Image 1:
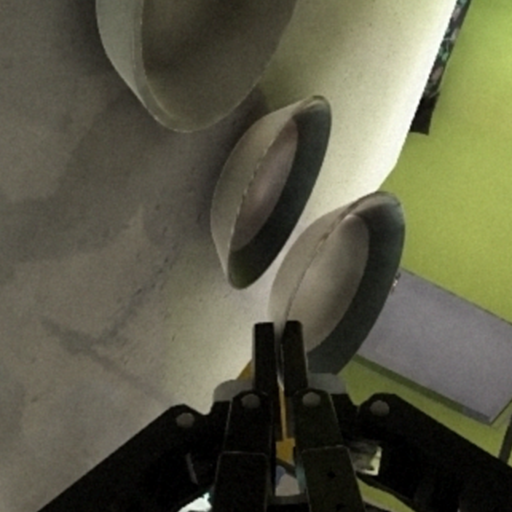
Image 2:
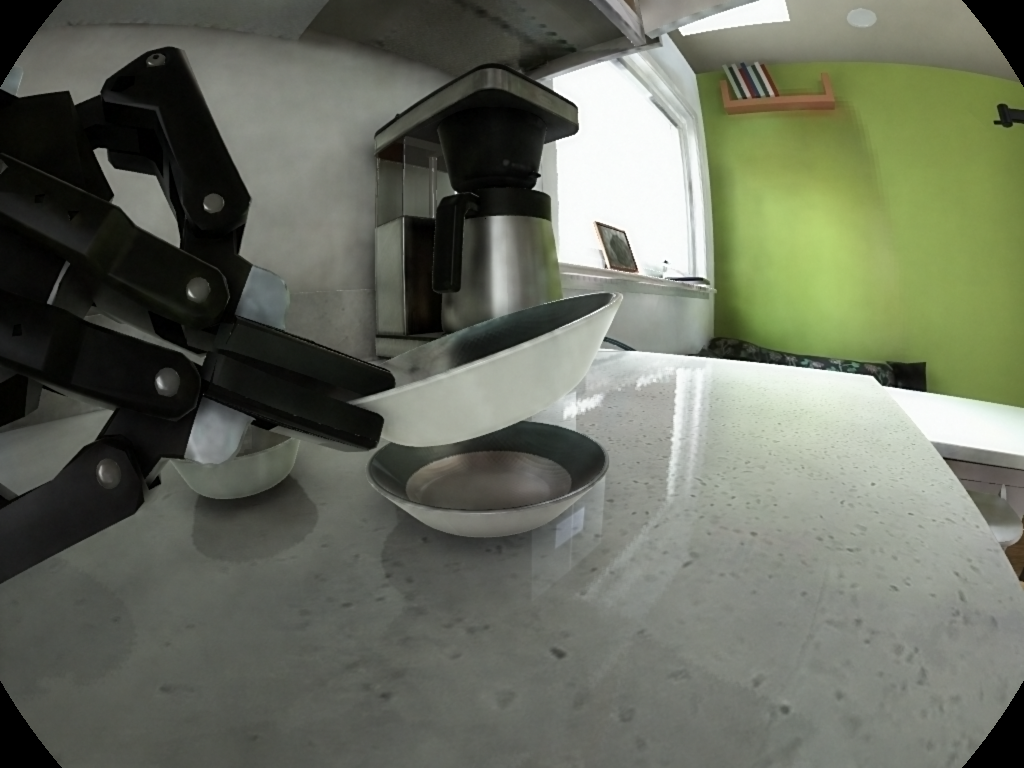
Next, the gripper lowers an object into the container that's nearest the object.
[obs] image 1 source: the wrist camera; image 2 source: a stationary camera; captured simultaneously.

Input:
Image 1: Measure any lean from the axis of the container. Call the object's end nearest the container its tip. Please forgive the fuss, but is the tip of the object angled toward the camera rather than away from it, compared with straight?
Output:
No
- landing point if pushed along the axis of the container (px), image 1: [255, 251]
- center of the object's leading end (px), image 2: [489, 404]
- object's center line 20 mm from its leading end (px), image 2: [466, 339]
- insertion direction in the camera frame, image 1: [-0.89, -0.43, 0.14]
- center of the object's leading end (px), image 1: [309, 278]
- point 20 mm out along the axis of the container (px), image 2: [485, 401]
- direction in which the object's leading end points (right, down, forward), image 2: [0.32, 0.92, 0.23]
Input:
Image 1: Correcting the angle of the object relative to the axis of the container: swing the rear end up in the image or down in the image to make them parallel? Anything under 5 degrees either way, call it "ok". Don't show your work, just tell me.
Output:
ok
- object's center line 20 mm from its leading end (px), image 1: [349, 298]
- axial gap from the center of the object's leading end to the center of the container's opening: 26 mm
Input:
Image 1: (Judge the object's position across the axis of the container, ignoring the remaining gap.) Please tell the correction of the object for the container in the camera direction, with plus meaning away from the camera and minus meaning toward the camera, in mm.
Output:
+2 mm
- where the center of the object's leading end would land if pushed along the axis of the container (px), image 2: [492, 485]
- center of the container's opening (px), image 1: [284, 194]
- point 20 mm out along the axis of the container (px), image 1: [325, 213]
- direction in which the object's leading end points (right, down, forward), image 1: [-0.81, -0.39, 0.43]
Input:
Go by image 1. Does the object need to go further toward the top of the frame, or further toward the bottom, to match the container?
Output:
Further toward the top
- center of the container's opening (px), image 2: [487, 454]
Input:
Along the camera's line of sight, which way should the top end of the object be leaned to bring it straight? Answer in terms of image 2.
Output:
Away from the camera
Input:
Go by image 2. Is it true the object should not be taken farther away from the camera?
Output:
No
